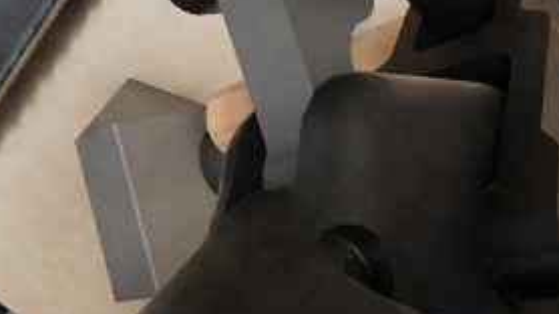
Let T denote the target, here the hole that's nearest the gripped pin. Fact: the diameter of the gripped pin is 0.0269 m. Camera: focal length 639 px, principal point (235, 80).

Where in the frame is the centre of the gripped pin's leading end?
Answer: (232, 123)
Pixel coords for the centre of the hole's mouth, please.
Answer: (230, 162)
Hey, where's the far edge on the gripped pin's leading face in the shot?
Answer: (256, 115)
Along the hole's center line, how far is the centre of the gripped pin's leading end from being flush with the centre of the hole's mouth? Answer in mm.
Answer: 10.2 mm
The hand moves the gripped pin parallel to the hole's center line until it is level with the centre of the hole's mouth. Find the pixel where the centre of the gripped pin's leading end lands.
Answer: (214, 130)
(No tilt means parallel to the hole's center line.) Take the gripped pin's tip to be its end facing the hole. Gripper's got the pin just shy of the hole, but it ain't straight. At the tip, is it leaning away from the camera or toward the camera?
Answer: Away
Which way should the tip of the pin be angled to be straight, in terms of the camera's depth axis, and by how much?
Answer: Toward the camera, 4°
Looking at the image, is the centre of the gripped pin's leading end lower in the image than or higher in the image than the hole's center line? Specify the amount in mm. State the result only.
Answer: higher, 13.2 mm
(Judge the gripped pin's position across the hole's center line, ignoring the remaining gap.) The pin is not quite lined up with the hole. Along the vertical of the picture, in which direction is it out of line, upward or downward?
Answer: Upward
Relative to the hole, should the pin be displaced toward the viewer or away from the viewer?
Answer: Away from the viewer
